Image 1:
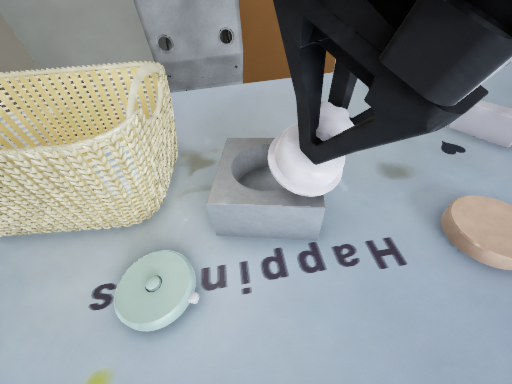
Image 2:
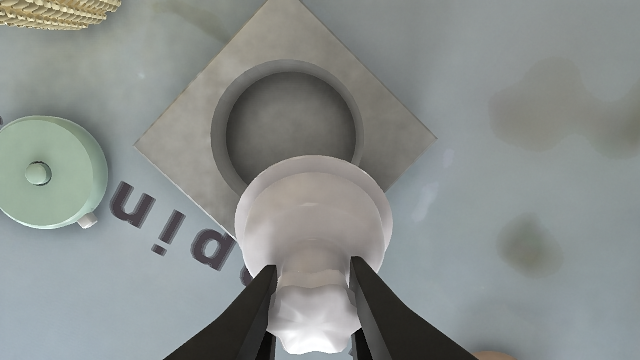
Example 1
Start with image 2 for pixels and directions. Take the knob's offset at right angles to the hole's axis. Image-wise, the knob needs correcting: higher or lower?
Higher

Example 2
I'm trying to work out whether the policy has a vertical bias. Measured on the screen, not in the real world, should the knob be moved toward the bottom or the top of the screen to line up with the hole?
Top

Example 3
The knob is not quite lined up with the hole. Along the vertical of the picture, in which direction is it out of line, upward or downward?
Downward

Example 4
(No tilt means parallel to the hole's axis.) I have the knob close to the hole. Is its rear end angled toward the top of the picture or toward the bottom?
Bottom

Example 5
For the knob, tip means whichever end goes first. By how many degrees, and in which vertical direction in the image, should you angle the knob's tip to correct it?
21° down

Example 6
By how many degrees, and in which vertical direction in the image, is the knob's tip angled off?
21° up

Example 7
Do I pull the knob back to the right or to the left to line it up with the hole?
left

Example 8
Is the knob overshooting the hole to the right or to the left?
right
